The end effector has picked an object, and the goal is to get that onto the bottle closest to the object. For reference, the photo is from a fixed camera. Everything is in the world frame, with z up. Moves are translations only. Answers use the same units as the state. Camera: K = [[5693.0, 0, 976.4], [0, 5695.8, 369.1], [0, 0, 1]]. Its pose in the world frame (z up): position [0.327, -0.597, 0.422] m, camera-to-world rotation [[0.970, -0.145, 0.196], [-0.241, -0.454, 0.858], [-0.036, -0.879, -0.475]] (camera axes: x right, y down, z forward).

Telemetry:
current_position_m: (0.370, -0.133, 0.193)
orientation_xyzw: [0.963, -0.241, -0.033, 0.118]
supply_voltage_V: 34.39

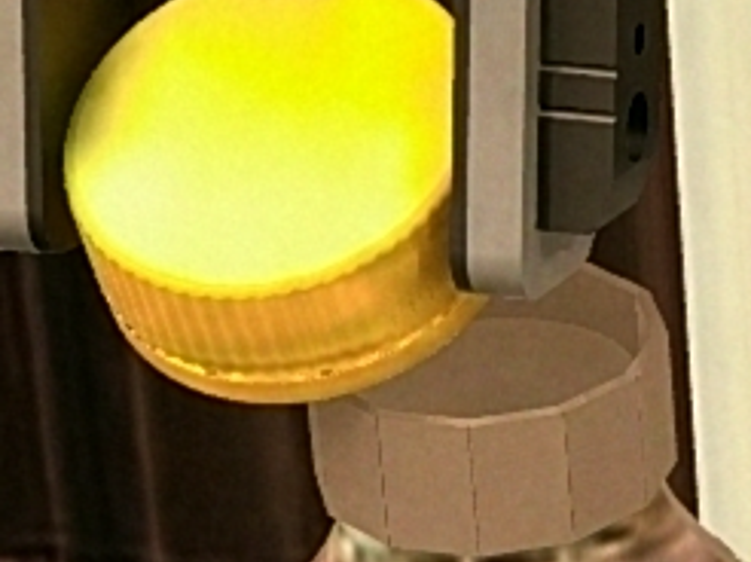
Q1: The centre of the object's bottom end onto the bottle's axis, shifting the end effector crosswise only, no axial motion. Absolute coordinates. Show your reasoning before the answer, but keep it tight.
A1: Now at (0.370, -0.133, 0.193)
Move by (0.014, -0.007, 0.000)
x: 0.370 + 0.014 = 0.384
y: -0.133 - 0.007 = -0.140
z: 0.193 + 0.000 = 0.193
So: (0.384, -0.140, 0.193)
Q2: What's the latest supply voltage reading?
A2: 34.39 V
